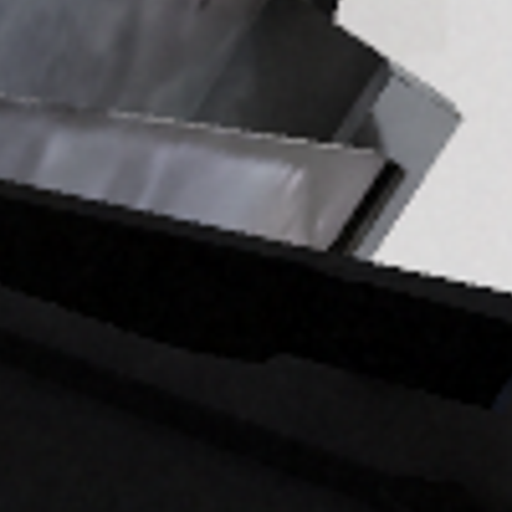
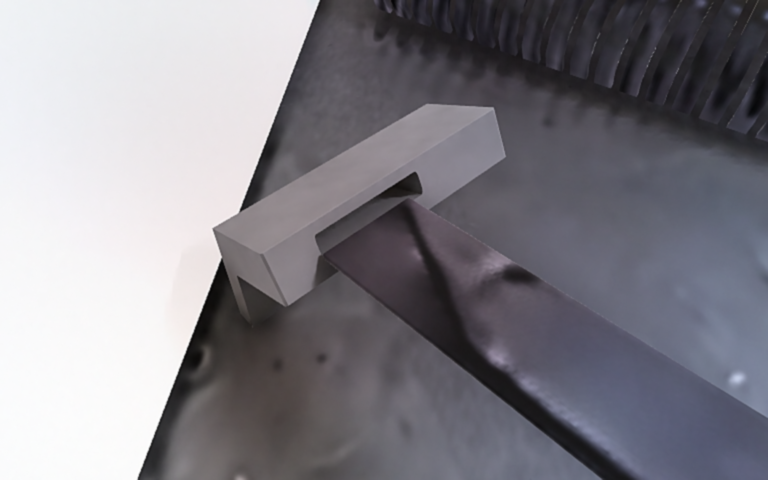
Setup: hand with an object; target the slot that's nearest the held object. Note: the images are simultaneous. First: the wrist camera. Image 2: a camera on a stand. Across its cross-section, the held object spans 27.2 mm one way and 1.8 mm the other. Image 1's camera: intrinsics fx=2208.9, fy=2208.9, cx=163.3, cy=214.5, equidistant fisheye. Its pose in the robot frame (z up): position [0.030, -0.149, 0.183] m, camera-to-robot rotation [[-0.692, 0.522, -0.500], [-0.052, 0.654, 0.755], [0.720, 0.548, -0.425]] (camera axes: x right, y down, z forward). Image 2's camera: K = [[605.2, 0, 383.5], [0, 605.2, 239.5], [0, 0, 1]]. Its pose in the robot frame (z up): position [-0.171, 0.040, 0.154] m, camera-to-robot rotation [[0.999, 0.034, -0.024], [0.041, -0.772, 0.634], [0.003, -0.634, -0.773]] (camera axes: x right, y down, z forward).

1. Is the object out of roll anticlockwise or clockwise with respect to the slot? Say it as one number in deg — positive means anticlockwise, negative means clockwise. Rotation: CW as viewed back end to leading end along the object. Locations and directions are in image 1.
-1

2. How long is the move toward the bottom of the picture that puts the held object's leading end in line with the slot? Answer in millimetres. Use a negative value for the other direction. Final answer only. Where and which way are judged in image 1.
3.3

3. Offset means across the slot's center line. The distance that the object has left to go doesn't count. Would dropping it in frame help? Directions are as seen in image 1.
Yes

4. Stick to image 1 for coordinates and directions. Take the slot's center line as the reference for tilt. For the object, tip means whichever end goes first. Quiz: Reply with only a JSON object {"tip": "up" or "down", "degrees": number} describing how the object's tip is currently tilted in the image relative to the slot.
{"tip": "down", "degrees": 9}

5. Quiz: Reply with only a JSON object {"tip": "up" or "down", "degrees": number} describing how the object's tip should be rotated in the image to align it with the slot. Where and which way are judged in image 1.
{"tip": "up", "degrees": 9}

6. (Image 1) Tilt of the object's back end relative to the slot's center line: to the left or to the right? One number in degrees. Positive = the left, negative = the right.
17

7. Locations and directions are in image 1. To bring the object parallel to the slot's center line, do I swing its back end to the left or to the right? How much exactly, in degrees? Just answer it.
right, 17 degrees
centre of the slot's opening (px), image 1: (342, 238)
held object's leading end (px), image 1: (341, 220)
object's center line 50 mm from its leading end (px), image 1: (255, 217)
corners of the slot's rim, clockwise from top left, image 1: (377, 150), (409, 171), (307, 325), (276, 305)
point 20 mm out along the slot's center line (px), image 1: (346, 259)
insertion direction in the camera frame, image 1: [0.05, -0.16, 0.99]
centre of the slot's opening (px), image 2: (371, 213)
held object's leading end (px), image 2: (367, 226)
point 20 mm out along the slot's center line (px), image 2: (425, 230)
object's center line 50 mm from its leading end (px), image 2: (540, 346)
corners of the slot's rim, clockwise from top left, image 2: (313, 236), (416, 170), (423, 193), (323, 259)
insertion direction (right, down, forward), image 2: [-0.59, -0.21, 0.78]
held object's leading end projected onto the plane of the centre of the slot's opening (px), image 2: (365, 225)
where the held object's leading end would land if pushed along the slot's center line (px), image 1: (341, 219)
